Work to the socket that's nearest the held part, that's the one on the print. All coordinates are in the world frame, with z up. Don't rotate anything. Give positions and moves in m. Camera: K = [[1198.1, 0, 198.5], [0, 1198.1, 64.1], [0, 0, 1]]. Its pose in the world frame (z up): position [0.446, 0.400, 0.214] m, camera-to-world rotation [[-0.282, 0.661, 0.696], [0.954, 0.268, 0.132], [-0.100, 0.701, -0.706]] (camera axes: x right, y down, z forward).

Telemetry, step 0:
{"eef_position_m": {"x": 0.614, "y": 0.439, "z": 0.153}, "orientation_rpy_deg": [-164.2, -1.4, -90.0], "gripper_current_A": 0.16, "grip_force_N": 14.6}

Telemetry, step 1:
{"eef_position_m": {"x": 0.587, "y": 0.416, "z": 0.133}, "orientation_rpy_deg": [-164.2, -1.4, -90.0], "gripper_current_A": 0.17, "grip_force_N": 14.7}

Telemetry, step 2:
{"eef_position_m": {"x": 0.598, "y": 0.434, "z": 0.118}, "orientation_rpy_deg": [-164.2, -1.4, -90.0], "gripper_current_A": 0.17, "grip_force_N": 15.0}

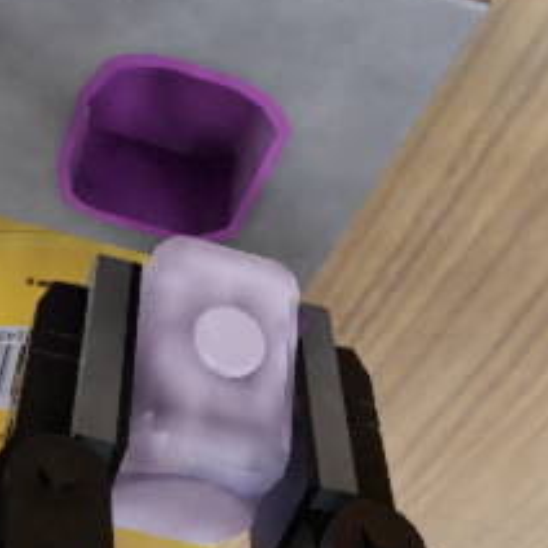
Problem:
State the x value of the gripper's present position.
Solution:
0.598
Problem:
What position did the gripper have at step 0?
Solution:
{"x": 0.614, "y": 0.439, "z": 0.153}
